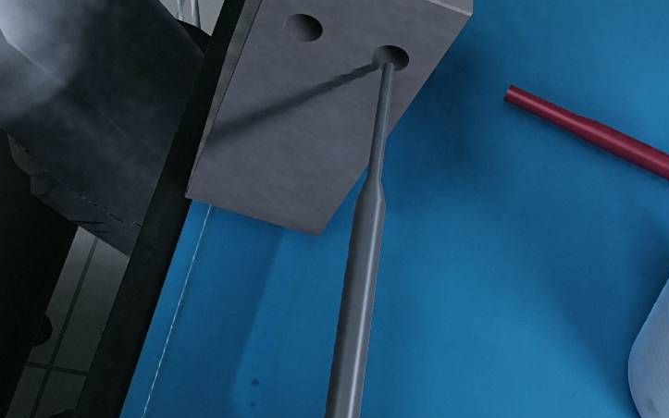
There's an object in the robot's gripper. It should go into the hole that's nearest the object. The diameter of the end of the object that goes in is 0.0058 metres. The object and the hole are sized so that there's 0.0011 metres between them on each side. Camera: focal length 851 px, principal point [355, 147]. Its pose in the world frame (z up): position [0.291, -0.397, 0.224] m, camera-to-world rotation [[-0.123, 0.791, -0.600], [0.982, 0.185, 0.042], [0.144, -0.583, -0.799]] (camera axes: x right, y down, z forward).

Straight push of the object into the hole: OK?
No. Tilt the object's rear end 4.3° toward the viewer, pivoting on its leading end. Then push it straight in.
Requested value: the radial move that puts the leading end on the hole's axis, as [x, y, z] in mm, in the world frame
[0.0, 0.1, 0.2]
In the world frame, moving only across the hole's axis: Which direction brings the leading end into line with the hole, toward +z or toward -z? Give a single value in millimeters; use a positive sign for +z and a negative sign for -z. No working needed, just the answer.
0.2
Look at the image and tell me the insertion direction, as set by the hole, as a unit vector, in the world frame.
[-1.00, 0.00, 0.00]
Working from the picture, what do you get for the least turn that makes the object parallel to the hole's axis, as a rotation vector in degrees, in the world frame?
[0, -4, 0]
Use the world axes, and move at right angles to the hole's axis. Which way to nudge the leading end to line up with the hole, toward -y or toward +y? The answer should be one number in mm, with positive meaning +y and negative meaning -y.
0.1
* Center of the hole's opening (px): [390, 58]
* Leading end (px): [388, 66]
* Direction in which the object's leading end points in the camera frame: [0.13, -0.83, 0.54]
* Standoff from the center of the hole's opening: 1.9 mm
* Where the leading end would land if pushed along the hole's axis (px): [389, 59]
